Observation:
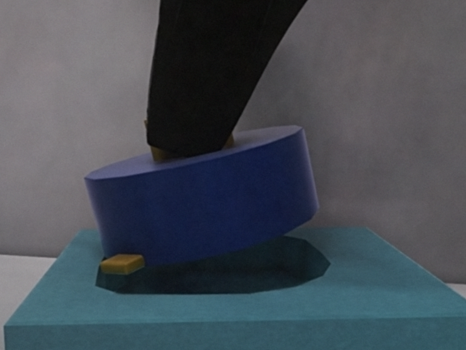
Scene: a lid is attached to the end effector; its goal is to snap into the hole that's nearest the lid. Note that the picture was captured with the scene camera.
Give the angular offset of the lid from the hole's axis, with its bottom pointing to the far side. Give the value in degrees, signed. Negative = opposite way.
1
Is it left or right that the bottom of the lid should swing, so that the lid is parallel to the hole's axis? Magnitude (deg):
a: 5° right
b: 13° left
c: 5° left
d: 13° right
b
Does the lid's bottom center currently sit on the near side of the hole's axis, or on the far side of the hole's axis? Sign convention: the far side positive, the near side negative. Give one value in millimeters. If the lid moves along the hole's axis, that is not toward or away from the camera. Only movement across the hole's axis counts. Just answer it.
8
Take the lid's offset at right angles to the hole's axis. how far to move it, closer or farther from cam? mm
closer, 8 mm
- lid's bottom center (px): (212, 228)
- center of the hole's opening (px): (215, 259)
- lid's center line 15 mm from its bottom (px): (201, 184)
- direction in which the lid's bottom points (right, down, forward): [0.22, 0.96, 0.20]
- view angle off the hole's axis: 75°
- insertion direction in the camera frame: [-0.01, 0.98, 0.18]
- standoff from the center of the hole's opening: 8 mm
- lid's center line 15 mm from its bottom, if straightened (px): (212, 183)
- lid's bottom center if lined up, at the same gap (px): (215, 233)
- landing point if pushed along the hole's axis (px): (212, 252)
